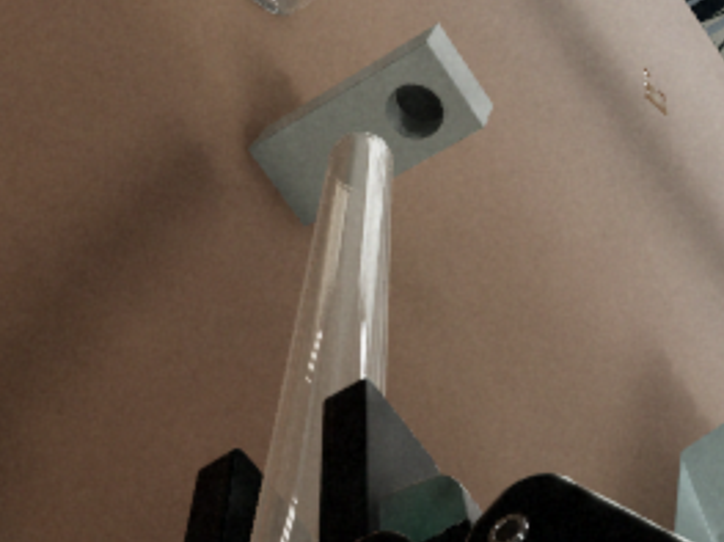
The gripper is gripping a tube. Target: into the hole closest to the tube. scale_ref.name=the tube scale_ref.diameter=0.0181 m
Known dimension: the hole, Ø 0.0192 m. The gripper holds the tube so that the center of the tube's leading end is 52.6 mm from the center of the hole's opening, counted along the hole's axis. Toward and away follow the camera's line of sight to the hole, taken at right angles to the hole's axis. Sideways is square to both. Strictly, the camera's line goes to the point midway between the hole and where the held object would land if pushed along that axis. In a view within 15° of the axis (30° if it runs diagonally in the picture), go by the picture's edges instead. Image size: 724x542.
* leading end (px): (360, 161)
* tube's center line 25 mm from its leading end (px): (356, 193)
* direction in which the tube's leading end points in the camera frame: [-0.02, -0.28, 0.96]
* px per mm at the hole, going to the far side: 2.8
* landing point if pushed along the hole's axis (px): (399, 96)

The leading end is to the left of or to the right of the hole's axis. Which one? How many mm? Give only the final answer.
6.7 mm left

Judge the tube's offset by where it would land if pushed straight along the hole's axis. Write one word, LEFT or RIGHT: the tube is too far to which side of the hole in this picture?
LEFT

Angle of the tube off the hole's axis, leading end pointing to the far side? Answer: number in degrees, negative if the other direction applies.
+10

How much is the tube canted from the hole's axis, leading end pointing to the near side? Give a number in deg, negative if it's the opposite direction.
-10

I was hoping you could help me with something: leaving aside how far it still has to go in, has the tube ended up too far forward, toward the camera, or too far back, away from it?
forward

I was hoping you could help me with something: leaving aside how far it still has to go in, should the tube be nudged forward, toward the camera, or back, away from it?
back

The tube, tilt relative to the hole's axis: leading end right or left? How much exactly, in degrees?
8 degrees left

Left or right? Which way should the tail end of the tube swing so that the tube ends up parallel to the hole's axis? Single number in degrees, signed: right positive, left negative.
-8
